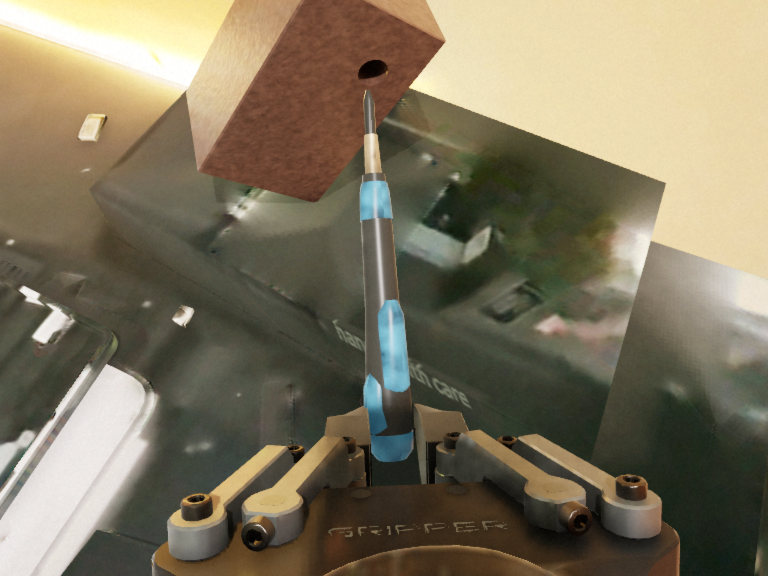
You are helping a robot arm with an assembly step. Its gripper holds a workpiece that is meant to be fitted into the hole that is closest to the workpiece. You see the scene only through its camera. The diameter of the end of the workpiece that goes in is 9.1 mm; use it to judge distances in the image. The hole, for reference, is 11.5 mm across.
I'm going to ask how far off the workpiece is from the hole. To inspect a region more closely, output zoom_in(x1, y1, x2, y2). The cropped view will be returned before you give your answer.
zoom_in(270, 0, 490, 220)
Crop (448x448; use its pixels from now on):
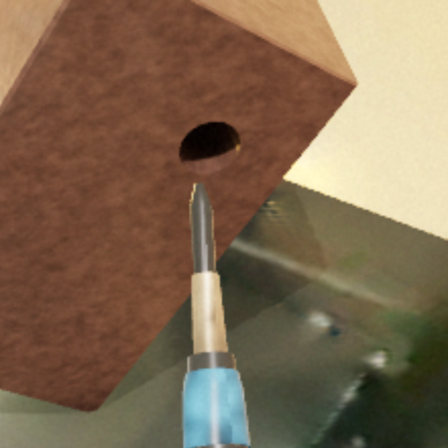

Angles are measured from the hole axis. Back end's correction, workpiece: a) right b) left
a

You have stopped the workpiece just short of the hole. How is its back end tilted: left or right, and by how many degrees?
Left, 16°

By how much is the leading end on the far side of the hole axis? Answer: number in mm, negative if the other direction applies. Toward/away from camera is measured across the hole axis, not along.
-8

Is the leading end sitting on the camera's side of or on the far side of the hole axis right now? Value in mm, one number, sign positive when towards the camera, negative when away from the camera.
8

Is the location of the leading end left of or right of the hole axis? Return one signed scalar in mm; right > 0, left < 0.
-4

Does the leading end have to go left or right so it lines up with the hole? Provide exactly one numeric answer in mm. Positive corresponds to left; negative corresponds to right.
-4

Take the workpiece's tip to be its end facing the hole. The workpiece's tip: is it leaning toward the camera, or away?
toward

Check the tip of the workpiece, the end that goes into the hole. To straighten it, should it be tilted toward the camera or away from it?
Away from it
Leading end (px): (199, 184)
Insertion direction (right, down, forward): [-0.25, -0.82, 0.52]
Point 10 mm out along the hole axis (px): (223, 184)
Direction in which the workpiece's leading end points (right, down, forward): [-0.07, -1.00, 0.05]
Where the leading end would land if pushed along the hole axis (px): (177, 124)
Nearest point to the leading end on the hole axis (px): (232, 207)
